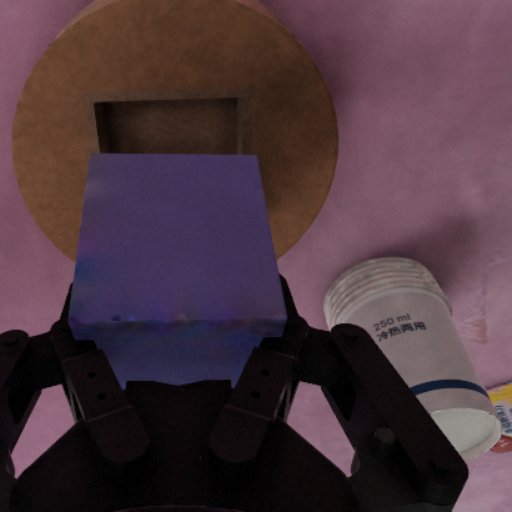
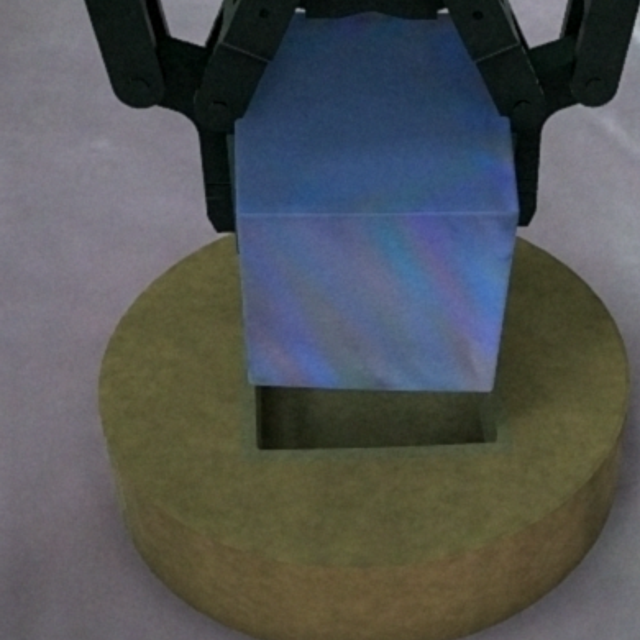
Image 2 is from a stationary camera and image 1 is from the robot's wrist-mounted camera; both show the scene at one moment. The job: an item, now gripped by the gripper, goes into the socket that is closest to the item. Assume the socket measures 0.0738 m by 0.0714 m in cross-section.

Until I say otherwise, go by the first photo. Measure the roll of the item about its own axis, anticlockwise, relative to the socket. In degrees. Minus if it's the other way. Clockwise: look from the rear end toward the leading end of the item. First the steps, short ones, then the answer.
Across its leading end, its midline runs from (97, 214) to (249, 215)
Matched to the socket, that would run from (98, 217) to (250, 212)
So it's rolled about 3° clockwise
So: -3
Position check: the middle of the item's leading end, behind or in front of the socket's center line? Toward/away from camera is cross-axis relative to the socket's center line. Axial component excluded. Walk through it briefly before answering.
The first photo: leading end at (173, 215), socket at (172, 172)
The second photo: leading end at (371, 287), socket at (371, 362)
Let g be the gap along the axis, d the offset away from the first photo's camera, and s the offset to the right in the first photo
s ≈ 0.6 mm
In the first photo it looks 18.9 mm out along the axis: 0.45 g + 0.89 d = 18.9
In the second photo it looks 21.9 mm out along the axis: 0.73 g - 0.68 d - 0.01 s = 21.9
Solving: g = 33.8 mm, d = 4.1 mm
So: Behind
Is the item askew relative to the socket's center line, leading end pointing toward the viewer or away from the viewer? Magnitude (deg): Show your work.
Leading end at (173, 215)
50 mm back along its center line: (175, 308)
If it were straight, that would be at (173, 285)
The difference has a component of 25.1 px away from the viewer
At about 1.97 px/mm, that's 25.1 / 1.97 = 12.7 mm
Its rear end leans asin(12.7 / 50) = 15° that way, so its leading end points toward the viewer
So: Toward, 15°
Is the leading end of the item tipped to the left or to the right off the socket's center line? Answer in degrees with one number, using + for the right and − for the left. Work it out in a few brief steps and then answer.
Leading end at (173, 215)
50 mm back along its center line: (175, 308)
If it were straight, that would be at (173, 285)
The difference has a component of 2.5 px to the right
At about 2.61 px/mm, that's 2.5 / 2.61 = 1.0 mm
Its rear end leans asin(1.0 / 50) = 1° that way, so its leading end points to the left
So: -1
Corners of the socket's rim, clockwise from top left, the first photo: (93, 102), (249, 96), (239, 232), (109, 235)
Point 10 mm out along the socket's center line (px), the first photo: (172, 182)
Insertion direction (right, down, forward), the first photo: [0.03, -0.62, 0.79]
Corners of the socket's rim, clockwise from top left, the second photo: (256, 289), (475, 281), (497, 442), (250, 455)
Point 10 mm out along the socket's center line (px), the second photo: (370, 338)
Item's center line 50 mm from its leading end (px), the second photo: (370, 178)
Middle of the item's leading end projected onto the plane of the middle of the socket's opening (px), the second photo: (373, 370)
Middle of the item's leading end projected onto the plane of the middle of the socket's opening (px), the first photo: (174, 179)
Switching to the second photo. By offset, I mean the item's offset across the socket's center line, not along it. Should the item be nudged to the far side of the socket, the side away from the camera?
Yes
